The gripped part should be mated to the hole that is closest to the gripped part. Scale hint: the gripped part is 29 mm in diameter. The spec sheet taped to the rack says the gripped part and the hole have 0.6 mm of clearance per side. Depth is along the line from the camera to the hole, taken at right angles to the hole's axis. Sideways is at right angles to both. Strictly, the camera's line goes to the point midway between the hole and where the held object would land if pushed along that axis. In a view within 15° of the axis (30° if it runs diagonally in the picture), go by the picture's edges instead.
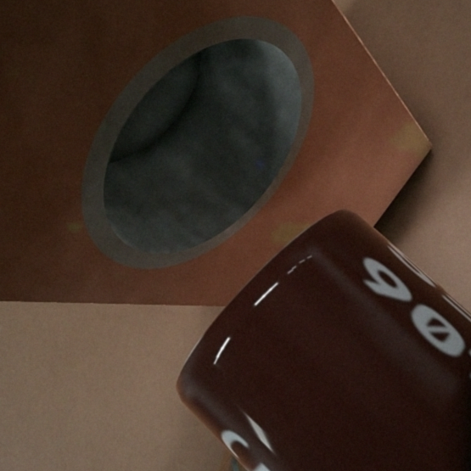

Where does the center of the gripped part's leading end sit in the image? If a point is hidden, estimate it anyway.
(265, 297)
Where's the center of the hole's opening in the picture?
(215, 156)
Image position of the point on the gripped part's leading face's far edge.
(283, 303)
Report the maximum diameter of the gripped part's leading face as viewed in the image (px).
255 px
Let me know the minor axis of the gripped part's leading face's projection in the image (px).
44 px
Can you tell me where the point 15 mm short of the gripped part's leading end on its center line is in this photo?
(361, 388)
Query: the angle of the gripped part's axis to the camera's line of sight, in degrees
80°
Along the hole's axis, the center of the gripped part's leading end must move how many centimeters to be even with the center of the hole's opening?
1.60 cm
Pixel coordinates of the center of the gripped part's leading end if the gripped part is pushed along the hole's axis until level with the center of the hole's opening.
(181, 220)
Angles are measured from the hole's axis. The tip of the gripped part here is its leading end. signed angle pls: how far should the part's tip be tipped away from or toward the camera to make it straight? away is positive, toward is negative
+13°
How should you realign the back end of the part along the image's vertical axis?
Tilt it up
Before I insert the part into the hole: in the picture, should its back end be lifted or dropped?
Lifted
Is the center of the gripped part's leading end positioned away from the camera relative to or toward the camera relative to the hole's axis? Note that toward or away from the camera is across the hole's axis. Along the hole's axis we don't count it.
Away
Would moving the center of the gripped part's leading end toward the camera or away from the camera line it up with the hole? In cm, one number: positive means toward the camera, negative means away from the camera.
0.39
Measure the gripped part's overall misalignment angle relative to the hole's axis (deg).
13°
